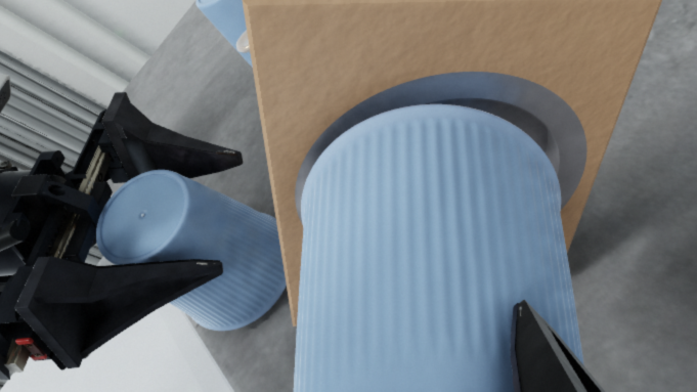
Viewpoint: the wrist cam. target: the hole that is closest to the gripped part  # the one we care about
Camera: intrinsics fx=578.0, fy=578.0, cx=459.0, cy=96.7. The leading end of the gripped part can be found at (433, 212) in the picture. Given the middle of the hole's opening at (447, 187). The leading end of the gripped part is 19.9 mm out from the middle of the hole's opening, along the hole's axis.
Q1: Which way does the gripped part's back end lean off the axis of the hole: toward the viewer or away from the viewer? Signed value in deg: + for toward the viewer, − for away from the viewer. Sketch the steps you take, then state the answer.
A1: If it were straight, the gripped part would be seen about 53° from end-on
It's seen about 42° from end-on
Its back end leans 53 - 42 = 11° toward the viewer, so its leading end points away from the viewer
=> 11

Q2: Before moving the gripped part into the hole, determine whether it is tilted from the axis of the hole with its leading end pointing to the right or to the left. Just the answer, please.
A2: Right

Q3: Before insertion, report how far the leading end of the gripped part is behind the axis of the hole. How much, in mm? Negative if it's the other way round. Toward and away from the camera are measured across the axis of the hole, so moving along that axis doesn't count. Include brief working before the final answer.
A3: Leading end at (433, 212), hole at (447, 187)
Gap along the axis ≈ 19.9 mm
Pushed straight in, it lands at (422, 168)
Its miss has a component of 25.2 px toward the viewer
Scale that way ≈ 1.8 px/mm
Offset = 25.2 / 1.8 = 14.0 mm
=> -14.0

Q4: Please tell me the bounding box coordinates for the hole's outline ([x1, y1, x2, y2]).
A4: [327, 98, 559, 258]

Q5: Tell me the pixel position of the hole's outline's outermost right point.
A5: (559, 159)

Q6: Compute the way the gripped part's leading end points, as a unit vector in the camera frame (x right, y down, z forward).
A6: [-0.07, -0.51, 0.86]

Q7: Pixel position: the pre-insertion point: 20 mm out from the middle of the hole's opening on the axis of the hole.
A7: (458, 231)
